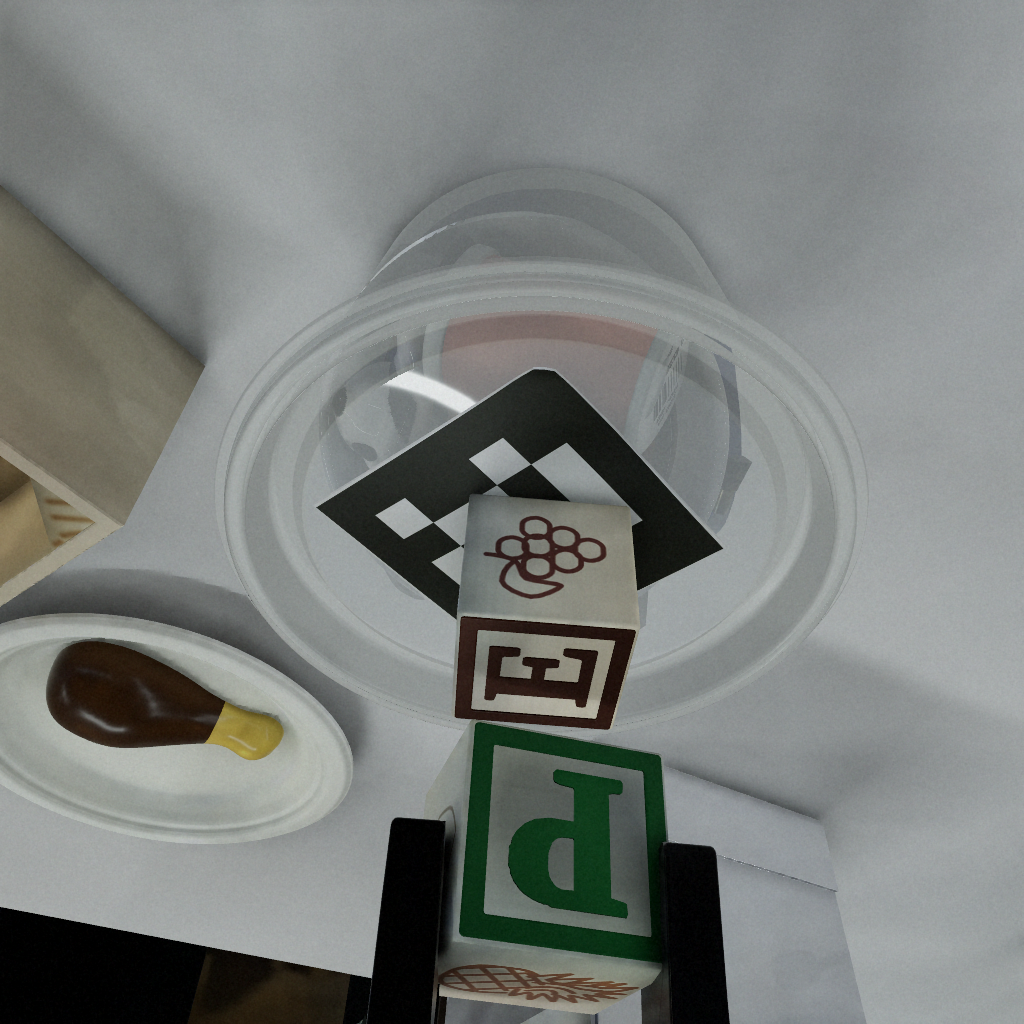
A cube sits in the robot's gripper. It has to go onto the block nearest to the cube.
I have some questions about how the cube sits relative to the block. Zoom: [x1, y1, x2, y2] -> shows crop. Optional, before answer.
[220, 404, 840, 1024]
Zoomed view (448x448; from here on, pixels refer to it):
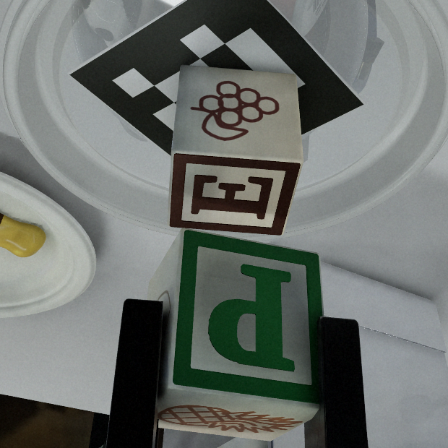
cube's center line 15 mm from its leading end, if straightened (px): (228, 335)
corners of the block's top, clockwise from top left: (170, 151), (305, 162), (284, 238), (165, 228)
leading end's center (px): (229, 267)
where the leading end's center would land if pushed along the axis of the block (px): (231, 198)
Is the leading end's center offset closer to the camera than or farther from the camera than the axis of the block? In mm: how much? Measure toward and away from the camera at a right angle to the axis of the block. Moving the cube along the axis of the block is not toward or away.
0.4 mm farther
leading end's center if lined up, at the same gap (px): (229, 266)
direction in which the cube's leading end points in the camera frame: [0.05, -0.76, 0.64]
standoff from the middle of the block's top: 18.2 mm
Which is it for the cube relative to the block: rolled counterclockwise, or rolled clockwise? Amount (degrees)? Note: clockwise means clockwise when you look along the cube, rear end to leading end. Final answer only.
13 degrees clockwise
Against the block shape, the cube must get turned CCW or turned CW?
CCW
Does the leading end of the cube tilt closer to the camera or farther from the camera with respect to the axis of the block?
closer
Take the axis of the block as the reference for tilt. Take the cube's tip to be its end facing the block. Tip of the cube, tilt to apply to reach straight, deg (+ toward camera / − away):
-7°
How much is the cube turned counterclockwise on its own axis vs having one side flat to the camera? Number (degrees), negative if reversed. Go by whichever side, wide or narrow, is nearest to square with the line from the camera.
-18
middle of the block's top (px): (231, 197)
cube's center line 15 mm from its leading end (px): (227, 338)
